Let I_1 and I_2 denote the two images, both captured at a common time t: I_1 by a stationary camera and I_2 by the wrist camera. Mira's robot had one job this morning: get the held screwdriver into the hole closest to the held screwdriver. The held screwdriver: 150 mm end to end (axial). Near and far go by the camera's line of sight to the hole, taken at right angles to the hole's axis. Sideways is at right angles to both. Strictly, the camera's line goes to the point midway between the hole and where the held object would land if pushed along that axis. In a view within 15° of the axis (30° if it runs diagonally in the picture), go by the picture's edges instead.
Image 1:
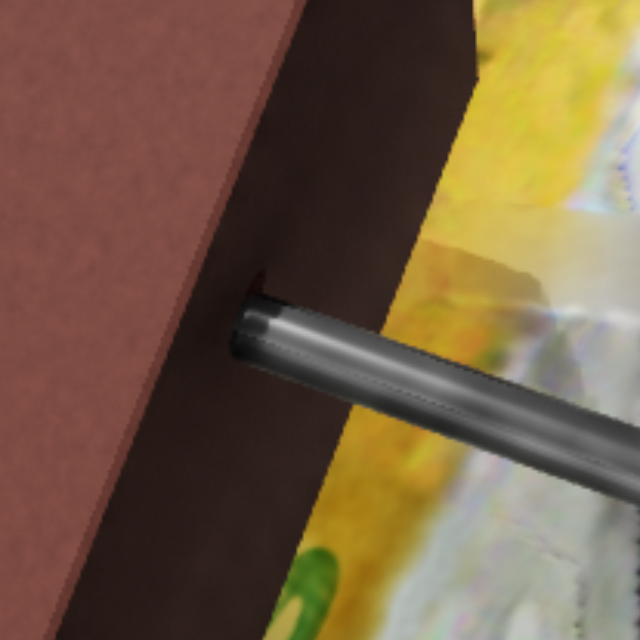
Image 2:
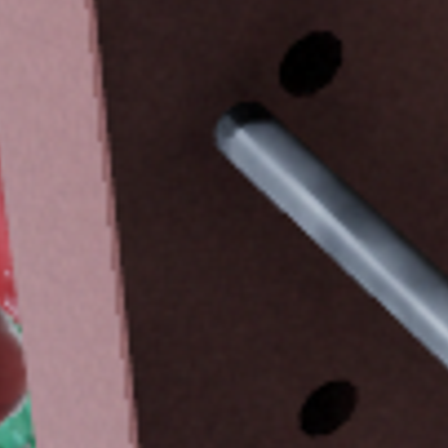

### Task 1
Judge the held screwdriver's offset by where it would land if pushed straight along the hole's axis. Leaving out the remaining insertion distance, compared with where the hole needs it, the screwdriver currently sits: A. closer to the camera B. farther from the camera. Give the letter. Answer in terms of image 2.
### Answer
A
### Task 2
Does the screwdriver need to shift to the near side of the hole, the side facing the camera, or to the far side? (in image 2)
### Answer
far
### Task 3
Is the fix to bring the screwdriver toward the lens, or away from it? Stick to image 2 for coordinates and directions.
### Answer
Away from the lens, 2.7 mm.
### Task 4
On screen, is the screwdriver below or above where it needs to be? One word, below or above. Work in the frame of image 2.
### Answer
below
